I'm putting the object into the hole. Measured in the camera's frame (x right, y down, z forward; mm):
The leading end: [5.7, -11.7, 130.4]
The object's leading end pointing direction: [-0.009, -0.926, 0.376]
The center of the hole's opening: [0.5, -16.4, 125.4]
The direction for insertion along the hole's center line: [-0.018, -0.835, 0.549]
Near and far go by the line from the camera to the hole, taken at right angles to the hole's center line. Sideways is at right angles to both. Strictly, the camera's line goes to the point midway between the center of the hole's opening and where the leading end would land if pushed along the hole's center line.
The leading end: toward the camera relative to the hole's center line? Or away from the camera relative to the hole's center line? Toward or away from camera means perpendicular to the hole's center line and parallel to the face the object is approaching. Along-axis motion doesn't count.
Away
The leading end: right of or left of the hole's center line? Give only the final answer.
Right
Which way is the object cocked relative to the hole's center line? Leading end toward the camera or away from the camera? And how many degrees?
Toward, 11°
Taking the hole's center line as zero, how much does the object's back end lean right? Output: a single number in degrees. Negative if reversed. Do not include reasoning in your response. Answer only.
-1
